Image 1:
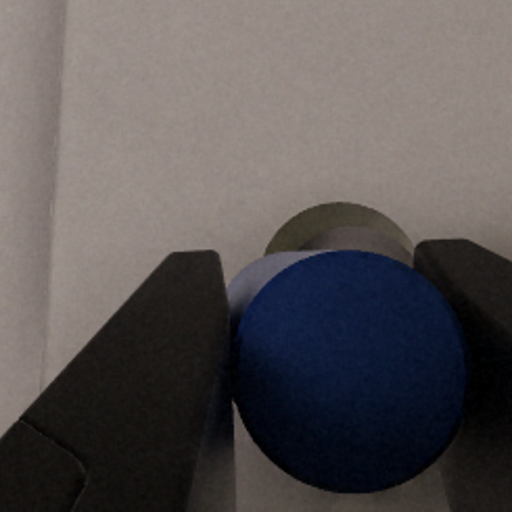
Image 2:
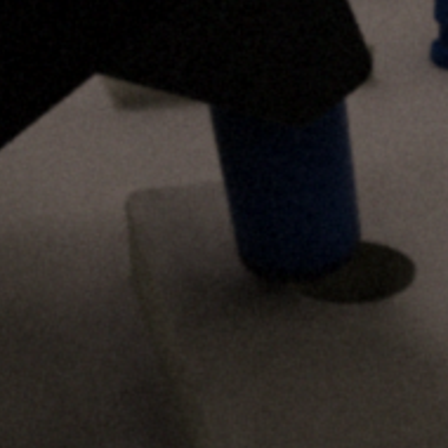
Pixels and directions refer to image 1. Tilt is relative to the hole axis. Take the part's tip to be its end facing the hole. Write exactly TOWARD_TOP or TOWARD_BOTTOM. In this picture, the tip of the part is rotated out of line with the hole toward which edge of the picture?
TOWARD_TOP

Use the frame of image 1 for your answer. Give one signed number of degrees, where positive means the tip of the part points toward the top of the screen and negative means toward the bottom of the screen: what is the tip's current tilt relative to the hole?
10

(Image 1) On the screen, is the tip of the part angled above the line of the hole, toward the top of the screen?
Yes

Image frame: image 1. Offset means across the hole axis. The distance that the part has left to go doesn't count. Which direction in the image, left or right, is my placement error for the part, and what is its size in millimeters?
Left, 4.7 mm

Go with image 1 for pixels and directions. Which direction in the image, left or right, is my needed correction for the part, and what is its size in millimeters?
Right, 4.7 mm

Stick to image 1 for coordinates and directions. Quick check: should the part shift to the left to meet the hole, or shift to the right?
It should shift to the right.

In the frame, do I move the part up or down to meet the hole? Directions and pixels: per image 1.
up

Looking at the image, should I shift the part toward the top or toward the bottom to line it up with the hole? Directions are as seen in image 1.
Shift it toward the top of the image.

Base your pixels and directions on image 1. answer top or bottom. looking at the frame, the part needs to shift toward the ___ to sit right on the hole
top

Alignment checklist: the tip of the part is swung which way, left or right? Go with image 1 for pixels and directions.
left

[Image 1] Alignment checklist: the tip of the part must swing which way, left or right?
right

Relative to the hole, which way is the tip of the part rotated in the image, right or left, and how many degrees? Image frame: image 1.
Left, 12 degrees
